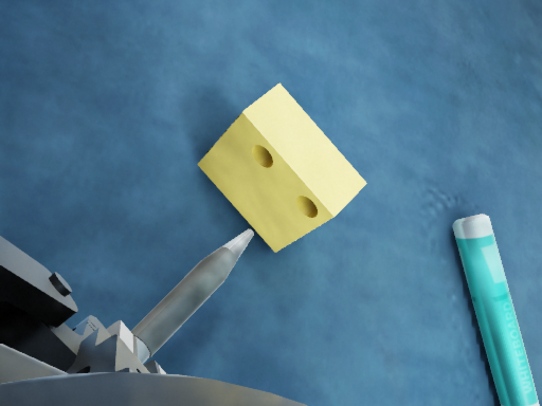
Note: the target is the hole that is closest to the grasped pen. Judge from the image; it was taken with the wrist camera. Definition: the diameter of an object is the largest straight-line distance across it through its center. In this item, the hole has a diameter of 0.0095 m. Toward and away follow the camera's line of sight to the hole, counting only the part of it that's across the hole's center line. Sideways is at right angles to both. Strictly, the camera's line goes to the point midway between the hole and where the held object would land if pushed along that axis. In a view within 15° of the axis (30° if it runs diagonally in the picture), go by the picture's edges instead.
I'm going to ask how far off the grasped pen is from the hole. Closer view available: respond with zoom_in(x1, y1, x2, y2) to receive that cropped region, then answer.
zoom_in(180, 150, 360, 330)
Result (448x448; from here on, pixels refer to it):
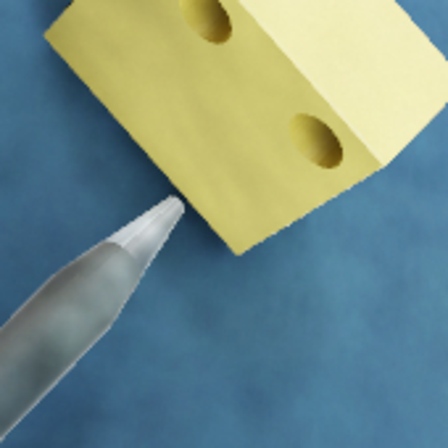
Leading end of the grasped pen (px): (175, 204)
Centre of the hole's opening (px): (315, 141)
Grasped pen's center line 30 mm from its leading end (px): (36, 347)
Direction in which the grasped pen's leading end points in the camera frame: [0.55, -0.55, 0.63]

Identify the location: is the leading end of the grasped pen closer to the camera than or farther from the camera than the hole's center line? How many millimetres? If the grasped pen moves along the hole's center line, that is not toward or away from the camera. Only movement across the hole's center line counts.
Farther, 2.4 mm
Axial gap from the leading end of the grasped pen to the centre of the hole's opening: 22.2 mm

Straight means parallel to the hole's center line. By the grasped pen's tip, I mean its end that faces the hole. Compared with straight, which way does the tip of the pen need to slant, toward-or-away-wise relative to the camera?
Toward the camera

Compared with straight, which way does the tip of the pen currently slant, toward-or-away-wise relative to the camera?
Away from the camera
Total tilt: 6 deg
